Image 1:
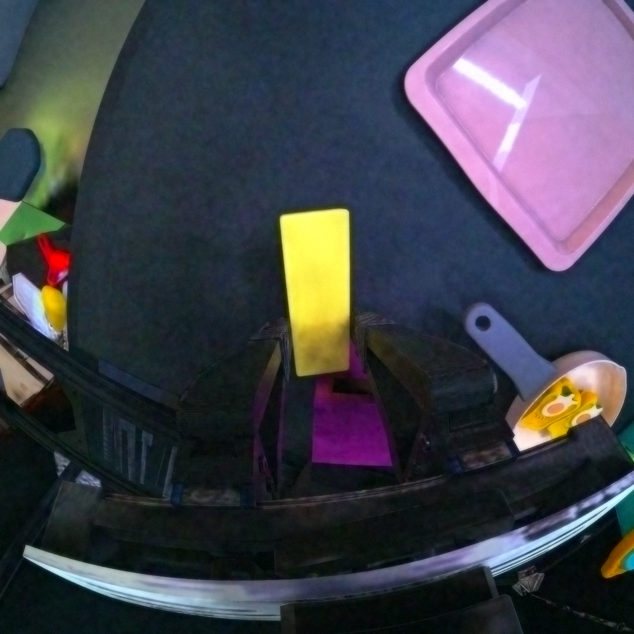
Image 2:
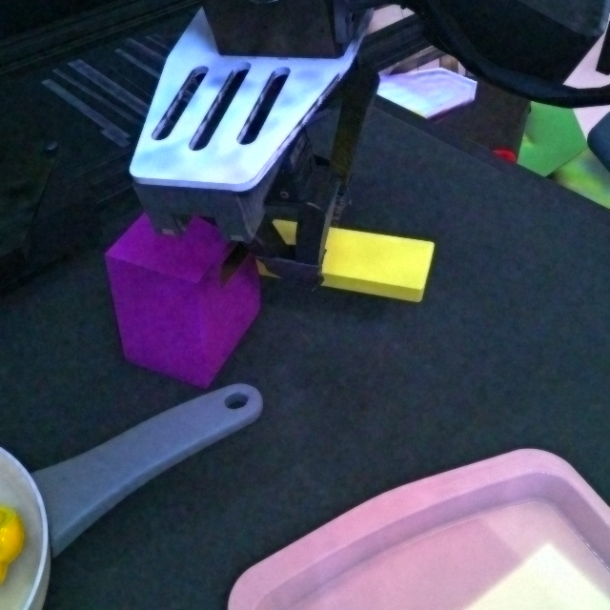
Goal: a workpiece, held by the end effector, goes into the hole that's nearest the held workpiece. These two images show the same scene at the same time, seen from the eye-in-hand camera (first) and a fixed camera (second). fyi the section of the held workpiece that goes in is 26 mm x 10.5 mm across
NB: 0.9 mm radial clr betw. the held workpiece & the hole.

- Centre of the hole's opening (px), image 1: (361, 386)
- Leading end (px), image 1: (321, 368)
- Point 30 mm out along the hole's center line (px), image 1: (368, 330)
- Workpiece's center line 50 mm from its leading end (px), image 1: (316, 273)
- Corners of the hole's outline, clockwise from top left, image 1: (333, 377), (388, 380), (391, 395), (332, 392)
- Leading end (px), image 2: (265, 246)
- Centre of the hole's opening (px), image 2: (237, 257)
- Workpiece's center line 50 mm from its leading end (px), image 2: (370, 263)
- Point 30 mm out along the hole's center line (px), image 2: (299, 275)
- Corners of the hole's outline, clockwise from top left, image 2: (250, 228), (251, 249), (223, 286), (221, 265)
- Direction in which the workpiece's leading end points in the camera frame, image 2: [-0.94, -0.17, 0.29]
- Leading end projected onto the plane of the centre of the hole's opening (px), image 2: (257, 243)
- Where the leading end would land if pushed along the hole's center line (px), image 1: (321, 375)
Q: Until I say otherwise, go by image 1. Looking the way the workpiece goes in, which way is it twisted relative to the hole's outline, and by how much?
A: Counterclockwise, 12°
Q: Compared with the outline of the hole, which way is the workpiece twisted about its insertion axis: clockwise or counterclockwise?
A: It's twisted counterclockwise.
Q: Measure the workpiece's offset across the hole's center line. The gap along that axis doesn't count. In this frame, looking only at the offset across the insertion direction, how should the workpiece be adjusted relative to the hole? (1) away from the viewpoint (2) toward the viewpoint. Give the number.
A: 2
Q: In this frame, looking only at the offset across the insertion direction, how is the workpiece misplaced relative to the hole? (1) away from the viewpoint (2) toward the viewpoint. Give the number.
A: 1
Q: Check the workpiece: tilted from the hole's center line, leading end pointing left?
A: No
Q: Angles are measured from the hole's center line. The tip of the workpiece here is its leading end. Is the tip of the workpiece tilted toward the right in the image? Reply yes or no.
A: yes
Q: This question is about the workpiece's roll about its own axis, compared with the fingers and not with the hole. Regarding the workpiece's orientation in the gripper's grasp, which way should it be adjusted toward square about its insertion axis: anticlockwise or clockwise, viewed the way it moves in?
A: Clockwise
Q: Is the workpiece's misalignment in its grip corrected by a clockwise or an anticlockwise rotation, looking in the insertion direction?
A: Clockwise
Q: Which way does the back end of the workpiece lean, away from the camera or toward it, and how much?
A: Toward the camera, 5 degrees.
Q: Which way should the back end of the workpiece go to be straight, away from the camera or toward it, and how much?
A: Away from the camera, 5 degrees.
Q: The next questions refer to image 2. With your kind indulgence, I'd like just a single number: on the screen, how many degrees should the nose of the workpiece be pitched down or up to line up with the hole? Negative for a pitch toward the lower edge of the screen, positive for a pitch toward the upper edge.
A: +7°
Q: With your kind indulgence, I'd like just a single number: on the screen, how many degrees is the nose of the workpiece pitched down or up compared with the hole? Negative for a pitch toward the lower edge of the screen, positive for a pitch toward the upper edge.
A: -7°
